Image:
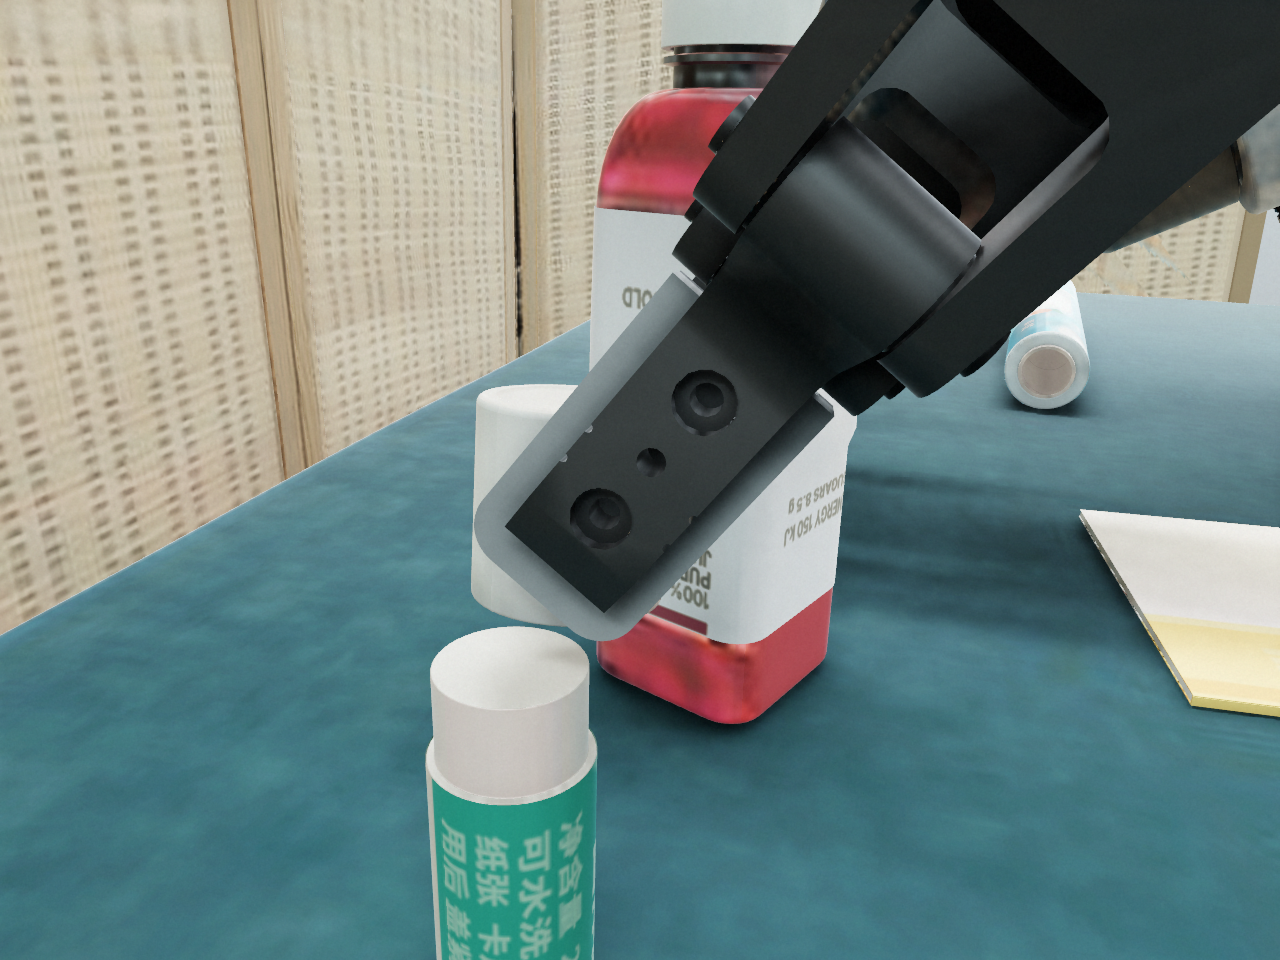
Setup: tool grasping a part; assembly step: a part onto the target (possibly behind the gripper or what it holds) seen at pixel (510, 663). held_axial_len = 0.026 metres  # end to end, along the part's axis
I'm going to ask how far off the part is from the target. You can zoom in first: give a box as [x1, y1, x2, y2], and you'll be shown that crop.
[360, 440, 780, 860]
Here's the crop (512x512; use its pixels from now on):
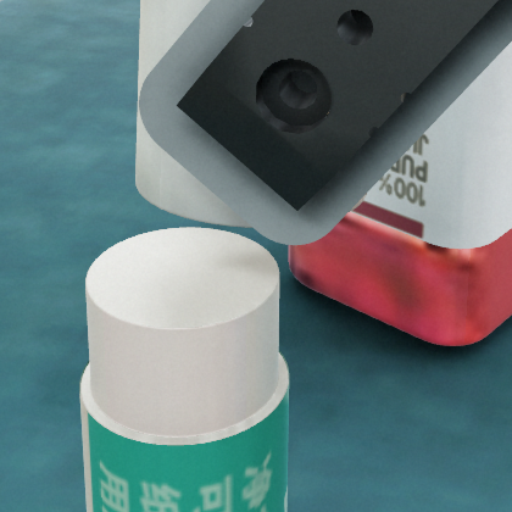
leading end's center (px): (252, 184)
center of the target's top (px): (183, 272)
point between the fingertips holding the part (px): (298, 79)
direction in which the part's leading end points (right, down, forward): [-0.07, 0.97, 0.23]
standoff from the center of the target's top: 12.4 mm
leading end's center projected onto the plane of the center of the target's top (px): (252, 282)
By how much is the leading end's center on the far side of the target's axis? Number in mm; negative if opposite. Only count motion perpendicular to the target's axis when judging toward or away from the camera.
-2.7
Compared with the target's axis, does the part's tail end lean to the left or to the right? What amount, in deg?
right, 3°
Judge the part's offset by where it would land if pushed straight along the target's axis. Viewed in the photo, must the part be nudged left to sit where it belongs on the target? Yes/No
Yes
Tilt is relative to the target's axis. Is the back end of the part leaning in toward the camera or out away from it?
away
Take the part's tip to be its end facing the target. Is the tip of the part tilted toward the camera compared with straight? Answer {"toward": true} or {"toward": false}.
{"toward": true}
